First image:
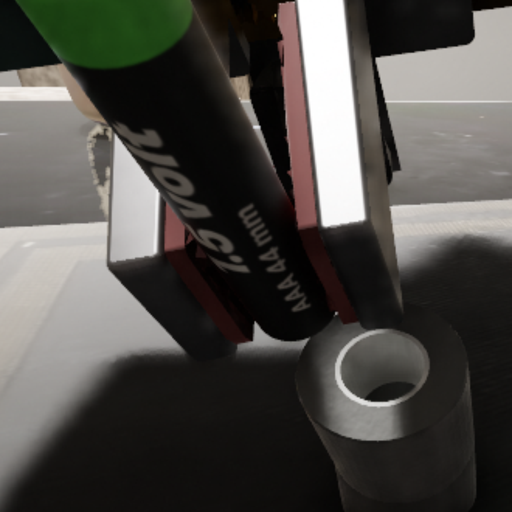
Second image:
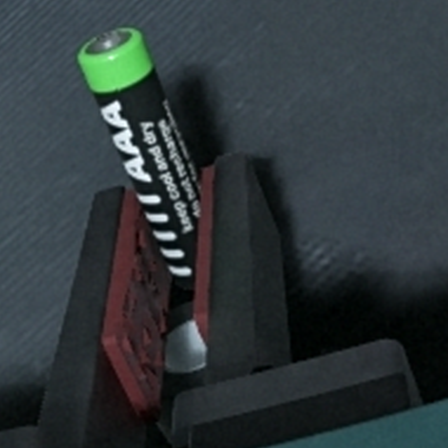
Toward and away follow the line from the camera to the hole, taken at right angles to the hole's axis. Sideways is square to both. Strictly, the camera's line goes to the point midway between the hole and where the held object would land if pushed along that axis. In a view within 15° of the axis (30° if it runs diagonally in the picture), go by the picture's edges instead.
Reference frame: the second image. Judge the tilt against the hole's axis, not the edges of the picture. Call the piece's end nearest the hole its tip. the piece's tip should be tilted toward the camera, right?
no

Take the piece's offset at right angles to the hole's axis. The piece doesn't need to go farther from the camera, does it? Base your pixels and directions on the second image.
Yes, it does.

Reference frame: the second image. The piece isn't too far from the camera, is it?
No, it isn't.

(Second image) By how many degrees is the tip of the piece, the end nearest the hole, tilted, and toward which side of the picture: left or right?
5° to the left

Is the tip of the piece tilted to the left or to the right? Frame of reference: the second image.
The tip is tilted to the left.

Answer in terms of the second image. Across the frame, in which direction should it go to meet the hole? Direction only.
left

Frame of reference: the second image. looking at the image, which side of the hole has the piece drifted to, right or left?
right

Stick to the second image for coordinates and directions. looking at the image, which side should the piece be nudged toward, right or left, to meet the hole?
left
